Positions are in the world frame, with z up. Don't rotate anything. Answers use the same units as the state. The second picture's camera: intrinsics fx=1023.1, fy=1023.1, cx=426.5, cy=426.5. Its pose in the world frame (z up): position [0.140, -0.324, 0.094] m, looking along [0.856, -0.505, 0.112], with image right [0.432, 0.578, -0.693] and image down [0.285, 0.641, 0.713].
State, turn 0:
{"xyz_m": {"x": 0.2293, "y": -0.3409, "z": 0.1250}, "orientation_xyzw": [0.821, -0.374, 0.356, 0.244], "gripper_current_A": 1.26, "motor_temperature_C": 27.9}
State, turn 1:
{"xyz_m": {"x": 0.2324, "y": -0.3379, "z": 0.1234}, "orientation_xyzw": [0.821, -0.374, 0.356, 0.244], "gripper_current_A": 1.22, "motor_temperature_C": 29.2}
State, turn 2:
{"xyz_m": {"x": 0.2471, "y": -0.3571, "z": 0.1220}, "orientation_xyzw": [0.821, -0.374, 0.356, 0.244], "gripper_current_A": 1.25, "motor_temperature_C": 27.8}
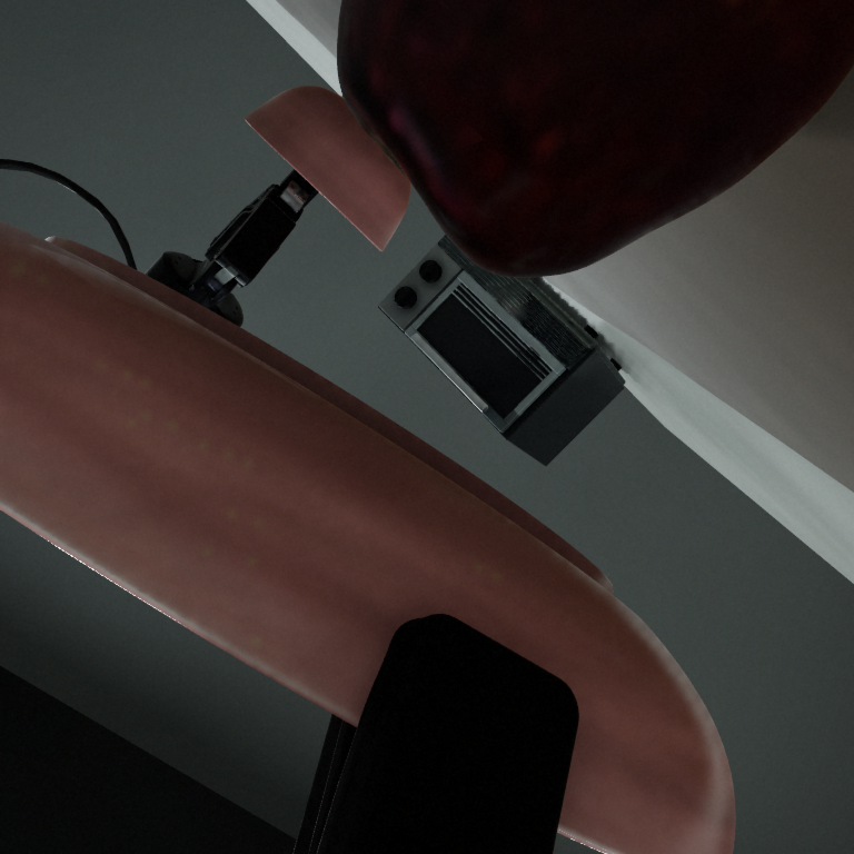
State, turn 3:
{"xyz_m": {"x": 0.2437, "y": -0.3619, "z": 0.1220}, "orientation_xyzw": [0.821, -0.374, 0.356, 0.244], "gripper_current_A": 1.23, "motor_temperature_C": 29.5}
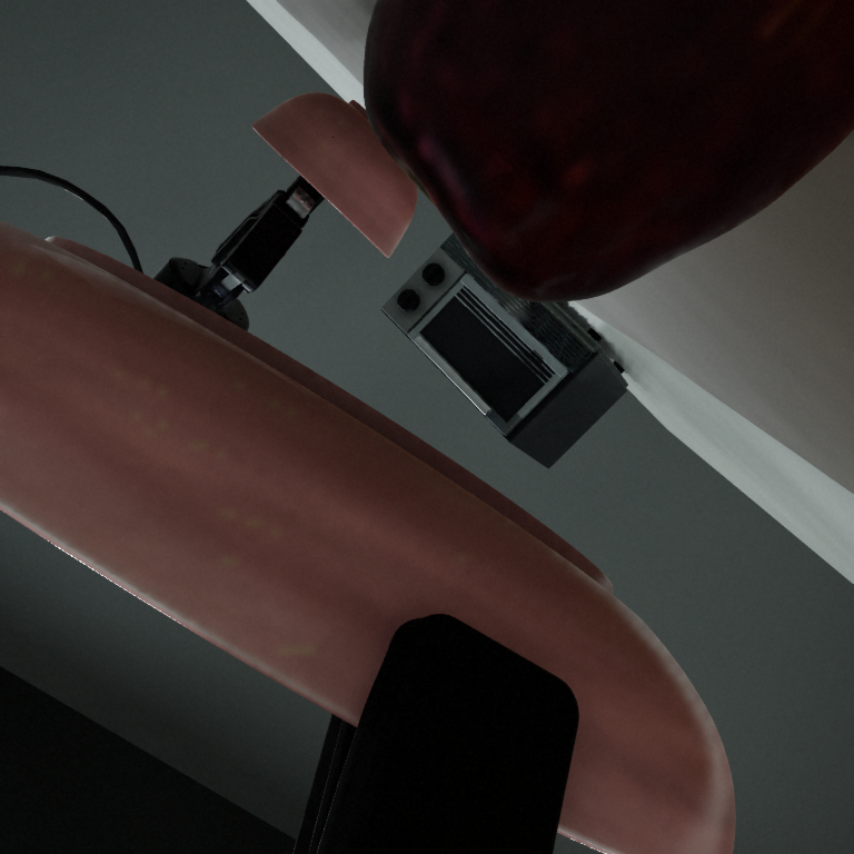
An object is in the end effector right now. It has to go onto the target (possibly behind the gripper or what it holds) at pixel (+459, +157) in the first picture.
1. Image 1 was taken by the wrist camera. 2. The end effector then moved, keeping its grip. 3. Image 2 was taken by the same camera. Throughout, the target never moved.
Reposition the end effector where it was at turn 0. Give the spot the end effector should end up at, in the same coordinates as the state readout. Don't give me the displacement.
{"x": 0.2293, "y": -0.3409, "z": 0.1250}
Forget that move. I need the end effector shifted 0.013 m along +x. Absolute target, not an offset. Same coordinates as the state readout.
{"x": 0.2567, "y": -0.3619, "z": 0.1220}
